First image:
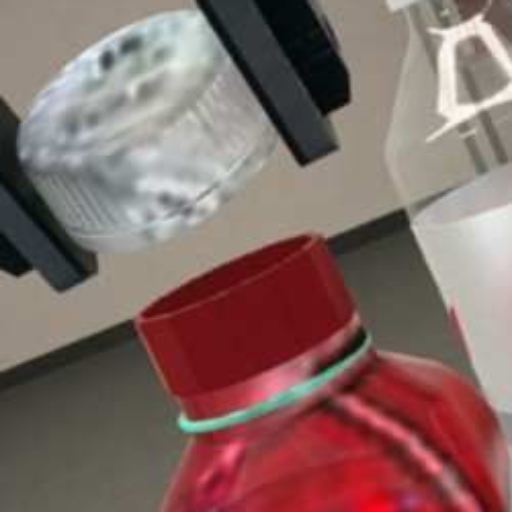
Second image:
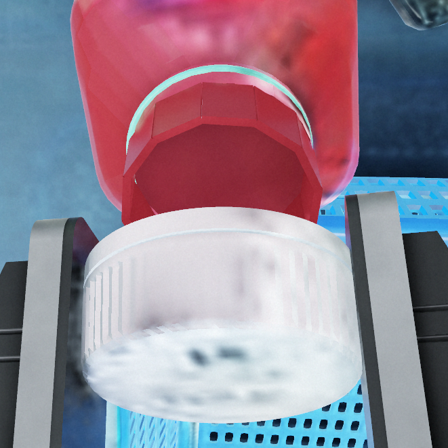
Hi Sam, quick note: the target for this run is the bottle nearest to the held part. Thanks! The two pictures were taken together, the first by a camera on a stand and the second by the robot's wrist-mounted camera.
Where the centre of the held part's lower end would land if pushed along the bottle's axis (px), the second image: (216, 204)
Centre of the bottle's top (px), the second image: (220, 205)
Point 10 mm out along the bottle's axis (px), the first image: (200, 221)
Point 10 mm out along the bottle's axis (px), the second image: (220, 239)
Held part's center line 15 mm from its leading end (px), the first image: (123, 94)
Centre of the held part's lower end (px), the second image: (218, 276)
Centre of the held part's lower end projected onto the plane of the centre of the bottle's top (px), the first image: (223, 277)
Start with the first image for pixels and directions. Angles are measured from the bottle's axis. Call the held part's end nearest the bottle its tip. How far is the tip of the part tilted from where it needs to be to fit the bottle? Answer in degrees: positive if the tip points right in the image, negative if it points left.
+8°
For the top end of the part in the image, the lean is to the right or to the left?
left
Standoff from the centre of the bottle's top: 20 mm
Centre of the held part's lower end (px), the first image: (171, 165)
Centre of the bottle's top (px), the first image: (226, 276)
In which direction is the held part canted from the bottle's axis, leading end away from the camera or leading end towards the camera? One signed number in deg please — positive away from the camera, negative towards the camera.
25
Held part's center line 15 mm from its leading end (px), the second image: (220, 371)
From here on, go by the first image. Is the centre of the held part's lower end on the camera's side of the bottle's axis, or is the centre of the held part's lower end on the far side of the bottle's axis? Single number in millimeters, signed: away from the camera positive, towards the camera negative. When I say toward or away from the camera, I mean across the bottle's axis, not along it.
0
